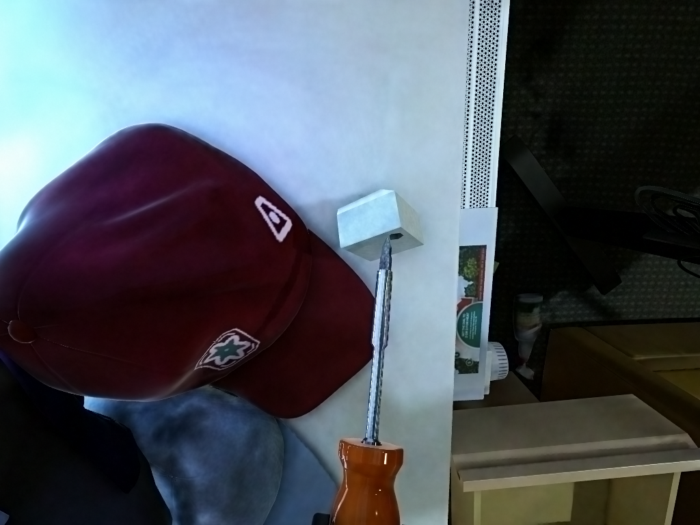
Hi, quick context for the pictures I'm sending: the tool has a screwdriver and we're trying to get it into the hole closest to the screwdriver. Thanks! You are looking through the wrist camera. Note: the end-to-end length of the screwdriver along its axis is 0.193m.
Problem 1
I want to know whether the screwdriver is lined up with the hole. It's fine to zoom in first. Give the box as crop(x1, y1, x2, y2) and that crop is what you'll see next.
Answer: crop(330, 210, 430, 310)
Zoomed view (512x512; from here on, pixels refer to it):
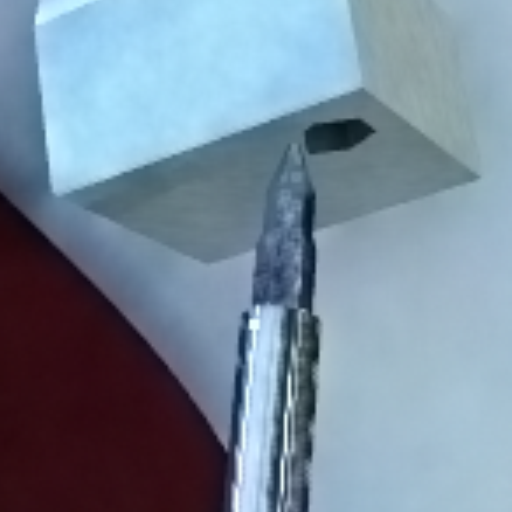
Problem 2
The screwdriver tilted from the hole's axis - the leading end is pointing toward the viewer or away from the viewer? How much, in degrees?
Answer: Away, 5°
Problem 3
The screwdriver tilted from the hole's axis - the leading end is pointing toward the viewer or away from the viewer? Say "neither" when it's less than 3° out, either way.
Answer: Away
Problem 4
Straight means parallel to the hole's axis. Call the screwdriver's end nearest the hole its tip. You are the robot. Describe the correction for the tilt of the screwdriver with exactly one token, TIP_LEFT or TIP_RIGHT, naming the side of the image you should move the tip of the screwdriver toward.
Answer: TIP_LEFT
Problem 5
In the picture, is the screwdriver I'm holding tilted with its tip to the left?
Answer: No
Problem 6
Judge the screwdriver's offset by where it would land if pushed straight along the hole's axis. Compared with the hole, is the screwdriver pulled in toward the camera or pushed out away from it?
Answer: Pulled in
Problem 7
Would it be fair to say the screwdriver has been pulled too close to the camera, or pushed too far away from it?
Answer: pulled
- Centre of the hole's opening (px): (332, 136)
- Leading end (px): (294, 146)
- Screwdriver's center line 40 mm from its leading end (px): (268, 481)
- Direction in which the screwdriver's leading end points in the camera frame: [0.11, -0.92, 0.38]
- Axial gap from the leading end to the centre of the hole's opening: 2.5 mm
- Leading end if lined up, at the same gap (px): (335, 155)
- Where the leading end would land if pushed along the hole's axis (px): (291, 126)
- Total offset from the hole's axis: 6.8 mm
